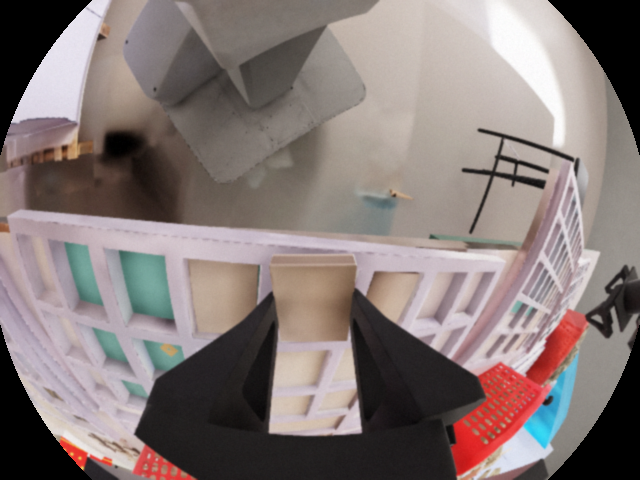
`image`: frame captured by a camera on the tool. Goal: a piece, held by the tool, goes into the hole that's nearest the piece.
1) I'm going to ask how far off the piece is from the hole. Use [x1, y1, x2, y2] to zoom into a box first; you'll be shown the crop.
[220, 130, 460, 370]
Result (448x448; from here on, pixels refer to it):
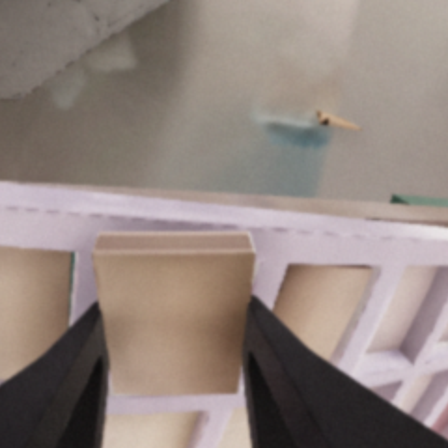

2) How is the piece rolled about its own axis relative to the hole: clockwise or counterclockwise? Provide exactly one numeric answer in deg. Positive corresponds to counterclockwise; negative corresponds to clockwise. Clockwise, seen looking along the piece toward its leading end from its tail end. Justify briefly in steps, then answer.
Across its leading end, its midline runs from (108, 310) to (241, 310)
Matched to the hole, that would run from (108, 300) to (239, 320)
So it's rolled about 12° counterclockwise
=> 12

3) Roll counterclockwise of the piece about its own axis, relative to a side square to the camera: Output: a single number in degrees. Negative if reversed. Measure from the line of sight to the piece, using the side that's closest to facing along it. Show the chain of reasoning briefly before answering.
Across its leading end, its midline runs from (108, 310) to (241, 310)
Square to the camera, that would run from (108, 309) to (241, 310)
So it's rolled about 1° counterclockwise
=> 1

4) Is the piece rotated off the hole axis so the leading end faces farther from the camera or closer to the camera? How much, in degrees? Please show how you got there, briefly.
Leading end at (174, 311)
10 mm back along its center line: (174, 336)
If it were straight, that would be at (183, 333)
The difference has a component of 0.3 px farther from the camera
At about 2.8 px/mm, that's 0.3 / 2.8 = 0.1 mm
Its tail end leans asin(0.1 / 10) = 1° that way, so its leading end points closer to the camera
=> closer, 1°

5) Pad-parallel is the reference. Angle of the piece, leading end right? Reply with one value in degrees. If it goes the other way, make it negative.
0

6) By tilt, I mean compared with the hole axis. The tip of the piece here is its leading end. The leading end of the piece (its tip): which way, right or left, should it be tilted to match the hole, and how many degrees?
Left, 13°

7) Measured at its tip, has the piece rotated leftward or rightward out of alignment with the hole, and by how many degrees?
Rightward, 13°

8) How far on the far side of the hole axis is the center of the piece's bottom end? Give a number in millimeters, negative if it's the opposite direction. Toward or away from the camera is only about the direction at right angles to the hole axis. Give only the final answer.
-16.0

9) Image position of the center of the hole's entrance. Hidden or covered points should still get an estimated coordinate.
(179, 336)

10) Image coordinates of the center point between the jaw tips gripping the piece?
(174, 316)

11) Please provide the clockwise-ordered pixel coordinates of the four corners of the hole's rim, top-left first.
(127, 254), (261, 262), (217, 393), (107, 397)

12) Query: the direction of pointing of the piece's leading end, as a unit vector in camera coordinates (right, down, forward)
[-0.02, -0.46, 0.89]

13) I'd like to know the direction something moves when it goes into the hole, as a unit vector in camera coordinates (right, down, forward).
[-0.24, -0.39, 0.89]

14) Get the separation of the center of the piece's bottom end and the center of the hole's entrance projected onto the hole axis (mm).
6.9 mm

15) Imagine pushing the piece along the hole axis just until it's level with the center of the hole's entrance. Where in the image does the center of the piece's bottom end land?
(169, 297)
